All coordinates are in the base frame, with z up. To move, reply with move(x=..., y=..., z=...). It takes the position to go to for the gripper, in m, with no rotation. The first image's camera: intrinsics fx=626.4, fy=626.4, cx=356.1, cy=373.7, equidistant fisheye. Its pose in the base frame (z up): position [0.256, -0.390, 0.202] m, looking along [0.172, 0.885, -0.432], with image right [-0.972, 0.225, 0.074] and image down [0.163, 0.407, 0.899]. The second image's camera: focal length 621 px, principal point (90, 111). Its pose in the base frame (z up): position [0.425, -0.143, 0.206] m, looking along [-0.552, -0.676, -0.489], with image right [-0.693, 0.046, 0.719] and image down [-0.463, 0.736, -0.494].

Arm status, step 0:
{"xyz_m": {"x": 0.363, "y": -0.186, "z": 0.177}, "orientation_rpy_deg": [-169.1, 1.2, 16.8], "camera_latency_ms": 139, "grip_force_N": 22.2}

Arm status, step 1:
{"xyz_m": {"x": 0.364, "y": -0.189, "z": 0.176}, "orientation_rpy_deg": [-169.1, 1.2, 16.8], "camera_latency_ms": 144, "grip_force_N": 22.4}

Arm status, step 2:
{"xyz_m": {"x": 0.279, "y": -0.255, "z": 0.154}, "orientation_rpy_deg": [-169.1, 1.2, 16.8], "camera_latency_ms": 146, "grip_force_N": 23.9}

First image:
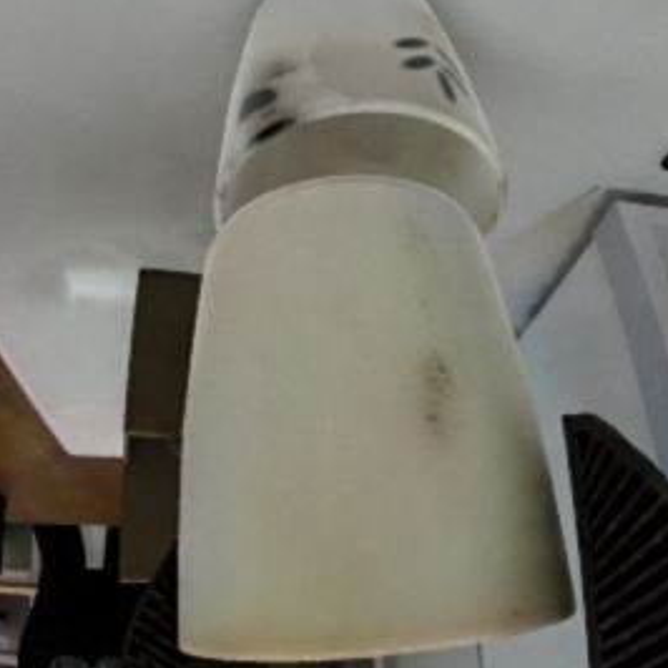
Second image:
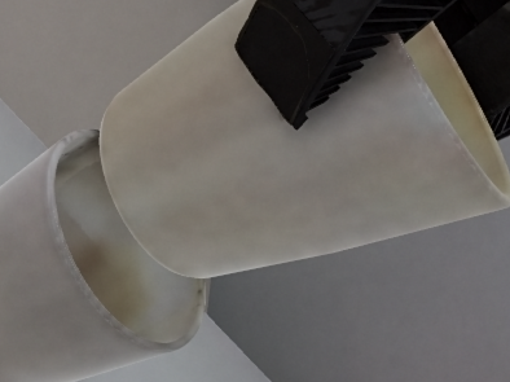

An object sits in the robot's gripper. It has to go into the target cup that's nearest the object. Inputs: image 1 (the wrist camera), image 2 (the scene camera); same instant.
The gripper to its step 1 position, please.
move(x=0.364, y=-0.189, z=0.176)

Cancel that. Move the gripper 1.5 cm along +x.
move(x=0.294, y=-0.255, z=0.154)
